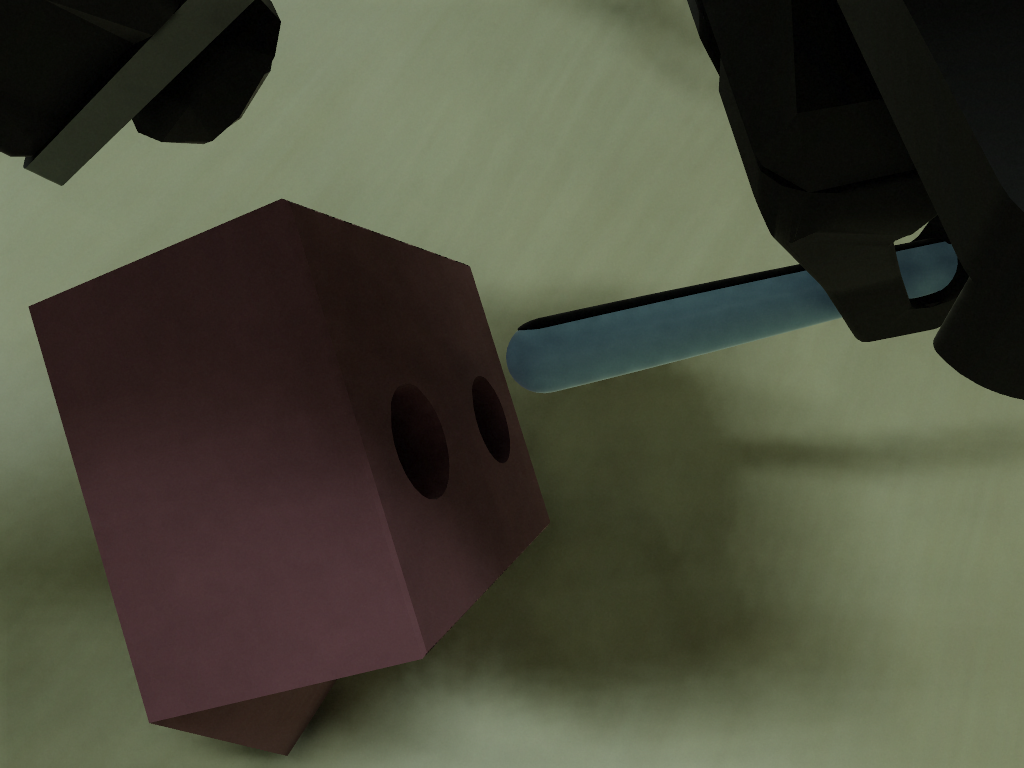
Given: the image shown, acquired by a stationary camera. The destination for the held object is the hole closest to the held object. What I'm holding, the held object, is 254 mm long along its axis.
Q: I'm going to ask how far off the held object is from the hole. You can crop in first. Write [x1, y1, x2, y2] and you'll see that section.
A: [310, 100, 770, 560]
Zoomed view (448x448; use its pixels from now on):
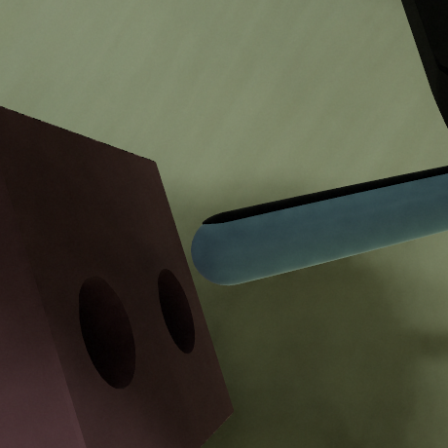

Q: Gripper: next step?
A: Swing the held object's back end 6.1 degrees toward the top of the picture and 5.6 degrees toward the viewer, pivoting on its leading end. Shift the held object 0.8 cm toward the bottom of the picture. Then slide it straight in.
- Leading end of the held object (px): (192, 257)
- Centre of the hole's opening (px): (177, 310)
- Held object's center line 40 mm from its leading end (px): (416, 209)
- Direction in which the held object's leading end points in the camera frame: [-0.97, 0.20, 0.16]
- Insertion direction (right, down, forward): [-0.92, 0.30, 0.25]
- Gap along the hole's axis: 0.6 cm
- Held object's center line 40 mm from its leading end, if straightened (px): (411, 184)
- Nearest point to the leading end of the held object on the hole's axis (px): (205, 301)
